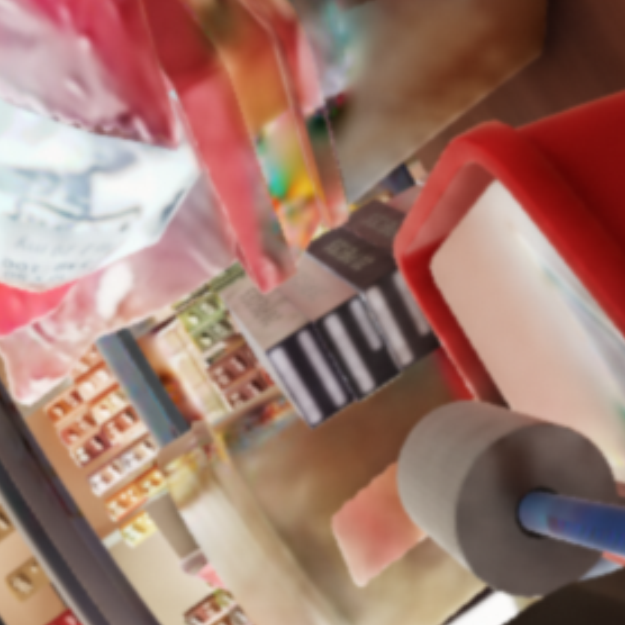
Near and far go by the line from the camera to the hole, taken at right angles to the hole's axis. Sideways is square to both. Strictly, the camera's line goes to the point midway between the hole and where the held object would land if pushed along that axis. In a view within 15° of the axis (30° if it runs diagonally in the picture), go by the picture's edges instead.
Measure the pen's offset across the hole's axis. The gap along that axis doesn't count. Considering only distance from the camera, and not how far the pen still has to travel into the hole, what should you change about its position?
Move it farther from the camera
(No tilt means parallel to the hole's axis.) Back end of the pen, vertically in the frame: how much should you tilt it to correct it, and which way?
8.1°, down
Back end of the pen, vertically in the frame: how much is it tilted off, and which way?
8.1°, up
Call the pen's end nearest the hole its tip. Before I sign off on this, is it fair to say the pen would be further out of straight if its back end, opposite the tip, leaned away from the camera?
Yes
